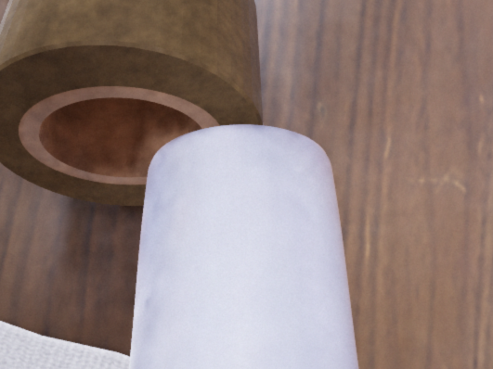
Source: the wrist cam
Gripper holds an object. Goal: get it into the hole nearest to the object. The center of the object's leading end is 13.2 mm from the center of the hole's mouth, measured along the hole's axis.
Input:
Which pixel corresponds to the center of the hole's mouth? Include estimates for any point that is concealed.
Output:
[124, 141]
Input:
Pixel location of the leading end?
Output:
[240, 167]
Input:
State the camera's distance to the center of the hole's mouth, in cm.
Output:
12.3 cm
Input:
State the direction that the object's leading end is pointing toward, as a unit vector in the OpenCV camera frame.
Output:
[-0.05, -0.78, 0.62]
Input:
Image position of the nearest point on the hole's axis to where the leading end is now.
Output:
[117, 194]
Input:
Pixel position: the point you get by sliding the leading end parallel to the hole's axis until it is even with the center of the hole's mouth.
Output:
[239, 113]
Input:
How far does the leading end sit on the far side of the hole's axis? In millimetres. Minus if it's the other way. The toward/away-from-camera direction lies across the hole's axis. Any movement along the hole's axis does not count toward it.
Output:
-12.5
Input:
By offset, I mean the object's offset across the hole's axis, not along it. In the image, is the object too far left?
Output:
No
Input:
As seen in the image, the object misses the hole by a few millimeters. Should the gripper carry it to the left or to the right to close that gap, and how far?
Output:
To the left, 24.0 mm
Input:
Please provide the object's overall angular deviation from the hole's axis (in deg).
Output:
1 degree
